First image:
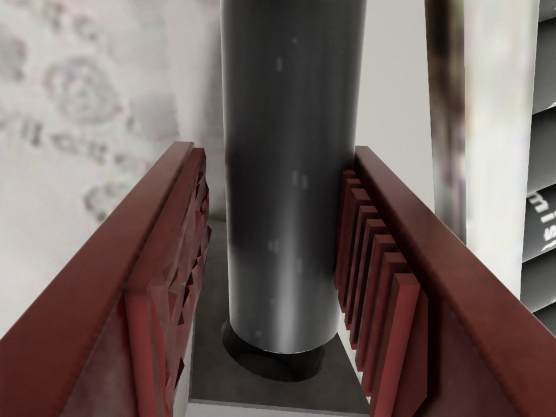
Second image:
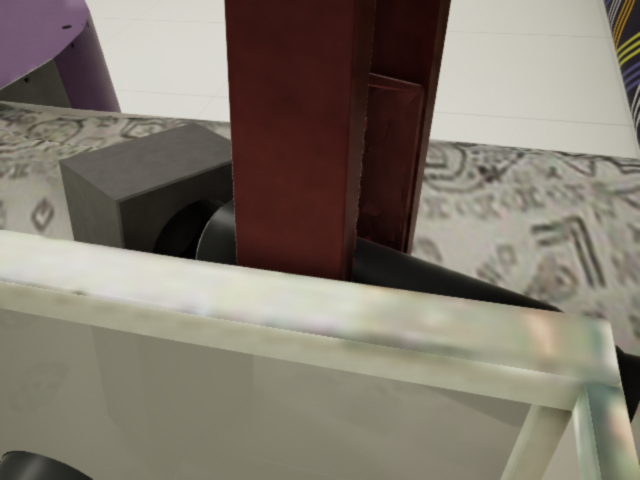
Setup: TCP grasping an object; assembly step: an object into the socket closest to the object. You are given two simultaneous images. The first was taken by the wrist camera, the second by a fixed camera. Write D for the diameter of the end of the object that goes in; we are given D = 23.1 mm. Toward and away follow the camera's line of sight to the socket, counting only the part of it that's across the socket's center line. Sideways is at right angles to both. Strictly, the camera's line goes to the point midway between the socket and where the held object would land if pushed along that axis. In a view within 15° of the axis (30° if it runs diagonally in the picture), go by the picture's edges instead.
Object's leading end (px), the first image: (285, 321)
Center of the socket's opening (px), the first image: (273, 341)
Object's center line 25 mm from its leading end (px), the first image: (288, 211)
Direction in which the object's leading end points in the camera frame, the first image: [-0.02, 0.93, 0.36]
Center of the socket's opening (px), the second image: (196, 247)
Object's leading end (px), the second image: (224, 244)
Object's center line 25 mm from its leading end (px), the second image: (320, 282)
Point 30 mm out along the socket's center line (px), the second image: (283, 307)
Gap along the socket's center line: 9.4 mm
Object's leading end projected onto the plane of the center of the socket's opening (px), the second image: (198, 227)
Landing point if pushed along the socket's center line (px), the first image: (273, 356)
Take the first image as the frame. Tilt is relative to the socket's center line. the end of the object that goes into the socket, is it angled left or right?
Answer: right
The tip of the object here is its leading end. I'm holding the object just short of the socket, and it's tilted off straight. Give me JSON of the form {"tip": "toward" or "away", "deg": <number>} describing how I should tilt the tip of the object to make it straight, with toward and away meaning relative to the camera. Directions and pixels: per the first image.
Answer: {"tip": "toward", "deg": 5}
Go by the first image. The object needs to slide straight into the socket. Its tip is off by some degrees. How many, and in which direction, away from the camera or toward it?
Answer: 5 degrees, away from the camera.
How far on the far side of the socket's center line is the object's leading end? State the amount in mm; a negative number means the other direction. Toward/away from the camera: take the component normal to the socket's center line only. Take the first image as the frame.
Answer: -5.2
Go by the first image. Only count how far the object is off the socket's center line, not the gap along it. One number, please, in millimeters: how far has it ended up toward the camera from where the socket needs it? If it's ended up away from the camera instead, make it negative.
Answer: +5.2 mm
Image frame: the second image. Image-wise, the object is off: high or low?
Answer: High
